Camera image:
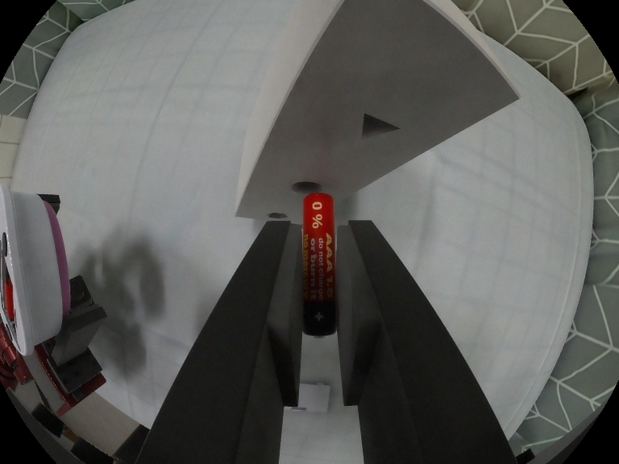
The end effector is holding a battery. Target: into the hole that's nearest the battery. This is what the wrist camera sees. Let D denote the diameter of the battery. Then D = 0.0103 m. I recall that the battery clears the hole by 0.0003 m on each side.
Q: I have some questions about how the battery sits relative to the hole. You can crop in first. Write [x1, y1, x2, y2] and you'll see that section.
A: [250, 150, 420, 320]
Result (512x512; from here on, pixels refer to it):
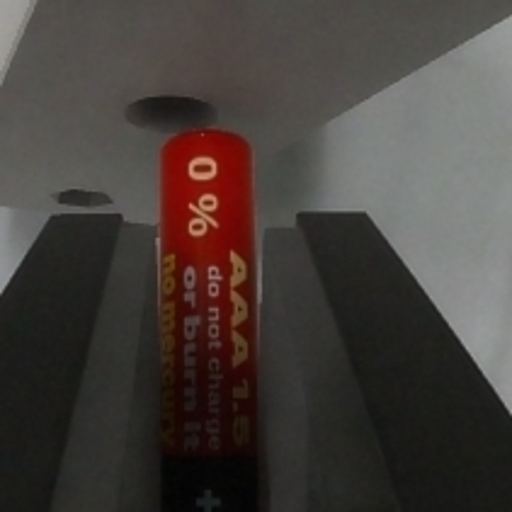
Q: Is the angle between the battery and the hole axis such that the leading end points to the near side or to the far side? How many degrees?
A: Far side, 4.3 degrees
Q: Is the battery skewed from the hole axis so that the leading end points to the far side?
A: Yes
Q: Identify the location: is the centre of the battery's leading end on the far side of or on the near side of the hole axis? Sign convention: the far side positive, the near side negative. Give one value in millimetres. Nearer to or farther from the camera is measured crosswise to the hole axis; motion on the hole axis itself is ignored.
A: -0.1
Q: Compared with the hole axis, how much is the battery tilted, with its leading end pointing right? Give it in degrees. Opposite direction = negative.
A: -1.2
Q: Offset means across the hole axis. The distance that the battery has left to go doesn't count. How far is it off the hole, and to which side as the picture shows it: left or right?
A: 4.0 mm to the right
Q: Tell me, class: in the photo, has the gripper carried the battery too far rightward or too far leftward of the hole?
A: It has carried it too far rightward.
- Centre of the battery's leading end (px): x=206, y=143
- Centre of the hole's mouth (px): x=171, y=115
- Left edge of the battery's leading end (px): x=159, y=143
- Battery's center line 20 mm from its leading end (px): x=208, y=323
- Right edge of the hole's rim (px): x=220, y=116
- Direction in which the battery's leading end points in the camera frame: [0.00, -0.96, 0.28]
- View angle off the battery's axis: 65.2 degrees
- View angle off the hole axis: 67.3 degrees
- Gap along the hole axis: 3.3 mm
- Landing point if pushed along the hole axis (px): x=206, y=116
